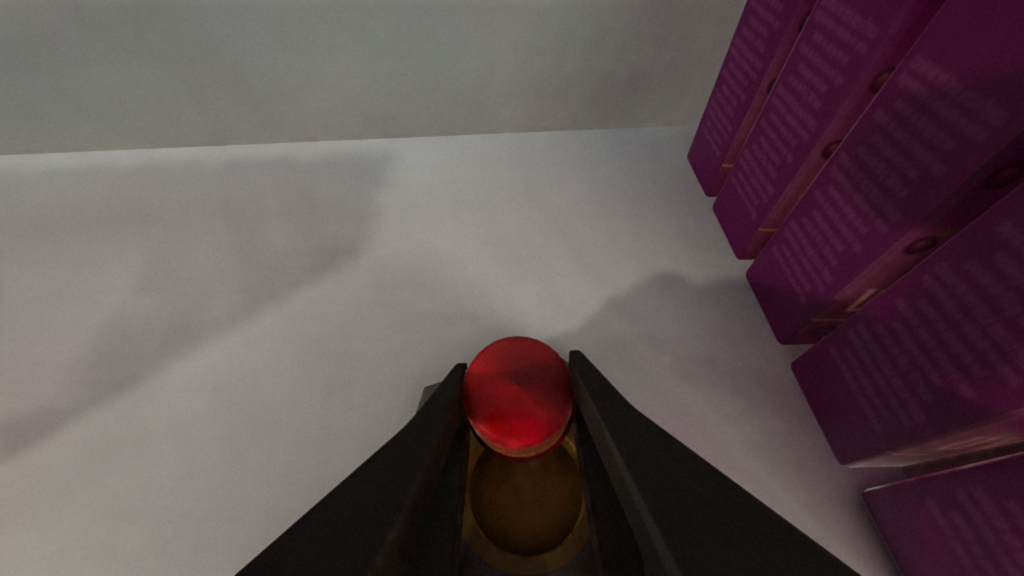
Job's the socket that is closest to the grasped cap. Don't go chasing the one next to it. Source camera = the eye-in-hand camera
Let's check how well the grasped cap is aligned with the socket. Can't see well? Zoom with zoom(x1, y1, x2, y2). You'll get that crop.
zoom(330, 166, 740, 576)
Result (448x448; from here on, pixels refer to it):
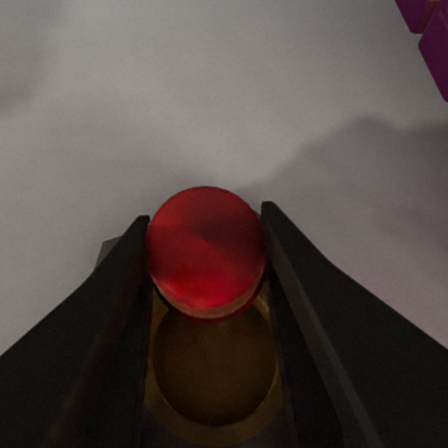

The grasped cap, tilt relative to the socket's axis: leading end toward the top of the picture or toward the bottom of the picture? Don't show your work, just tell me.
up

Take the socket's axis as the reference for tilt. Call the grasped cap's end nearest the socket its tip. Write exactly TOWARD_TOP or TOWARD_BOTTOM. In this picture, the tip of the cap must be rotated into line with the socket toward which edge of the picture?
TOWARD_BOTTOM

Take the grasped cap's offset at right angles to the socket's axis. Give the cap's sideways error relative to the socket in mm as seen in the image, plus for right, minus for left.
-1 mm

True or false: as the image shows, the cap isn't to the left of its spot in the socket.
False

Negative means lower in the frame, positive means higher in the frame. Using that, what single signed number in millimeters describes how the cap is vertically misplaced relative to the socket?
+20 mm

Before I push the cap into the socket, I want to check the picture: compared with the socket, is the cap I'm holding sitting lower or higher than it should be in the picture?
higher

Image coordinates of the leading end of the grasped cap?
(207, 260)

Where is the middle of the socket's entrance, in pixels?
(213, 343)

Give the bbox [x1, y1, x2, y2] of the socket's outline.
[146, 276, 281, 425]

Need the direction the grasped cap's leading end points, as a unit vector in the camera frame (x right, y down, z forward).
[0.04, 0.49, 0.87]

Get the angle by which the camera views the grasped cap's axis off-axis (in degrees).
12

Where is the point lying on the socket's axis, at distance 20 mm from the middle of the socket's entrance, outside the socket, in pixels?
(213, 327)

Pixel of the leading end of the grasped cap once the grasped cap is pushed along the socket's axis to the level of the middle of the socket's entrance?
(208, 269)
